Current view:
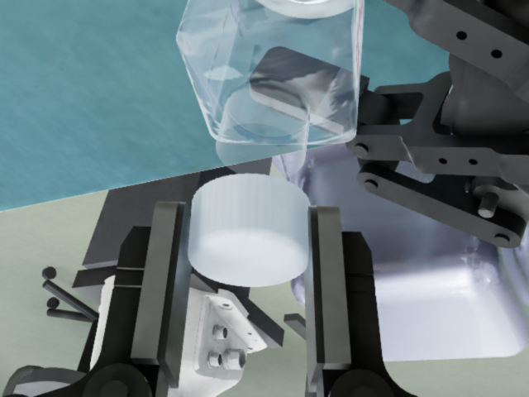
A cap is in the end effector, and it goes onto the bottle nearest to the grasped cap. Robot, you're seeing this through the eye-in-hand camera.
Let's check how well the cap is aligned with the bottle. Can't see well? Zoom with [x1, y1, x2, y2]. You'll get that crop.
[60, 10, 370, 320]
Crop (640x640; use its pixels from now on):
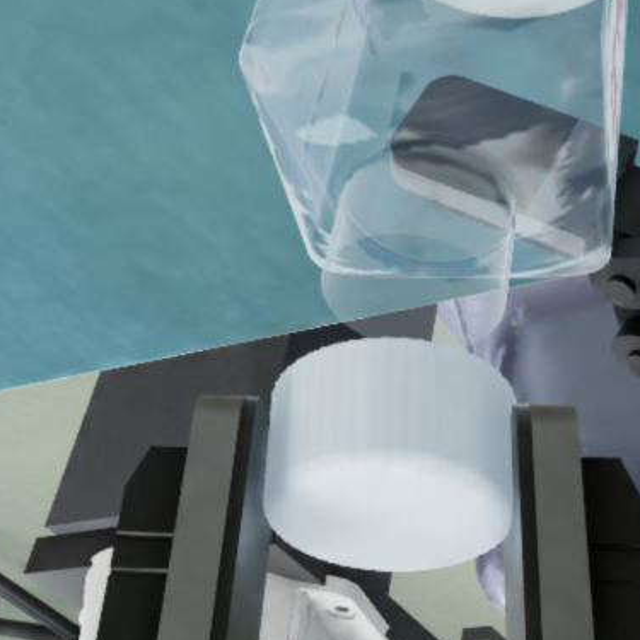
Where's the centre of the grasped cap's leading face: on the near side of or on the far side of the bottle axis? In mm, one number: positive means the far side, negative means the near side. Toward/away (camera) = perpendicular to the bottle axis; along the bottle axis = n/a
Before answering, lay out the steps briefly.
Leading end at [394, 404], bottle at [429, 200]
Gap along the axis ≈ 33.8 mm
Pushed straight on, it lands at [432, 199]
Its miss has a component of 1.9 px to the near side
Scale that way ≈ 5.05 px/mm
Offset = 1.9 / 5.05 = 0.4 mm
=> -0.4
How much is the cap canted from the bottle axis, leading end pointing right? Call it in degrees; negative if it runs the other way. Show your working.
Leading end at [394, 404]
10 mm back along its center line: [391, 478]
If it were straight, that would be at [381, 476]
The difference has a component of 10.7 px right
At about 8.66 px/mm, that's 10.7 / 8.66 = 1.2 mm
Its tail end leans asin(1.2 / 10) = 7° that way, so its leading end points left
=> -7
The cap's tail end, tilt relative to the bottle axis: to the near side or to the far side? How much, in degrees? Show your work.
If it were straight, the cap would be seen about 57° from end-on
It's seen about 59° from end-on
Its tail end leans 59 - 57 = 2° to the far side, so its leading end points to the near side
=> 2° to the far side
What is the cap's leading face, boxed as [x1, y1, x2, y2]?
[271, 335, 516, 463]
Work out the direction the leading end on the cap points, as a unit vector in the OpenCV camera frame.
[0.02, -0.85, 0.53]
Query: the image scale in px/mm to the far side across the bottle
5.0
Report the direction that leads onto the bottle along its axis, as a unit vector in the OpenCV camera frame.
[0.14, -0.82, 0.55]
